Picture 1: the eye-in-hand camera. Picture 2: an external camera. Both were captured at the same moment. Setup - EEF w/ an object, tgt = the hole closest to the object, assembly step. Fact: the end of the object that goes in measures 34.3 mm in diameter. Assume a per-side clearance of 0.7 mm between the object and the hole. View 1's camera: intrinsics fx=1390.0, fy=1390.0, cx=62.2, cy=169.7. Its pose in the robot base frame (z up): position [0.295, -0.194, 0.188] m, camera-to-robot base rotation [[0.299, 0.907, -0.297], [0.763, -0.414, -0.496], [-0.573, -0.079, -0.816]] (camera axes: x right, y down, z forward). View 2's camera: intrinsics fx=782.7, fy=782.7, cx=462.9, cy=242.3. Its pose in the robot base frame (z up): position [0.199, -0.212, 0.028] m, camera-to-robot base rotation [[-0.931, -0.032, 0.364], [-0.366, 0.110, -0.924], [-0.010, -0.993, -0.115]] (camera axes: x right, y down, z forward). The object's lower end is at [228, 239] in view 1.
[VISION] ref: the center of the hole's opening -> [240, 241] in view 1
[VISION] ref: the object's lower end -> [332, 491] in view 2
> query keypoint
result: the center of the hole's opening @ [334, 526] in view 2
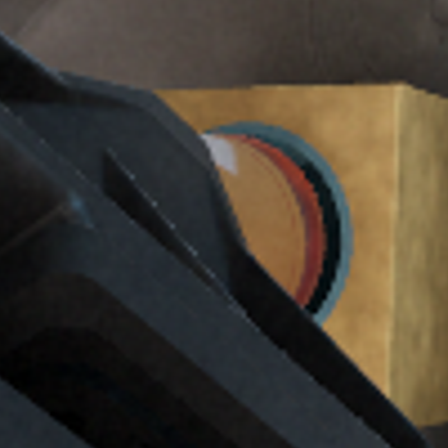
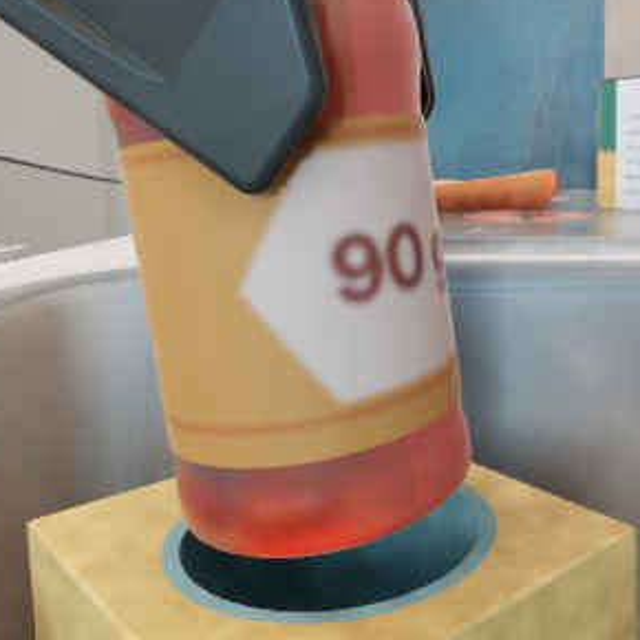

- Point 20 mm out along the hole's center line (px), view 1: [179, 236]
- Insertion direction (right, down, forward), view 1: [0.57, 0.08, 0.82]
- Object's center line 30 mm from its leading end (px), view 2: [294, 245]
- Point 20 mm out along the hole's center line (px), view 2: [329, 364]
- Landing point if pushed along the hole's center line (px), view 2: [334, 527]
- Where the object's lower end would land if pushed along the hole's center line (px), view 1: [241, 240]
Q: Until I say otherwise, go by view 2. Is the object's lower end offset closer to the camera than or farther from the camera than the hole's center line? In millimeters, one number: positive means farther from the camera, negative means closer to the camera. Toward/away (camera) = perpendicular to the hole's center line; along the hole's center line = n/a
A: -0.2
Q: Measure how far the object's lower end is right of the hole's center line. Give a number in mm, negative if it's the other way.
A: 0.0
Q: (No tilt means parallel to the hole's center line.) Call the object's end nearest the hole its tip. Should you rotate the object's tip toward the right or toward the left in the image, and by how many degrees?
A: Toward the left, 6.8°
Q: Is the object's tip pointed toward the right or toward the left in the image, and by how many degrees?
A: Toward the right, 6.8°
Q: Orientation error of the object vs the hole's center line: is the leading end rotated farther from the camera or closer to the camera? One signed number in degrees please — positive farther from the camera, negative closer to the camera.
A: -1.3
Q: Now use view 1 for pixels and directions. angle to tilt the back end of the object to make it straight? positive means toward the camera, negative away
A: -5.1°
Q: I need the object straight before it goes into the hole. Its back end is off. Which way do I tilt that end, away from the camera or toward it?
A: Away from the camera.
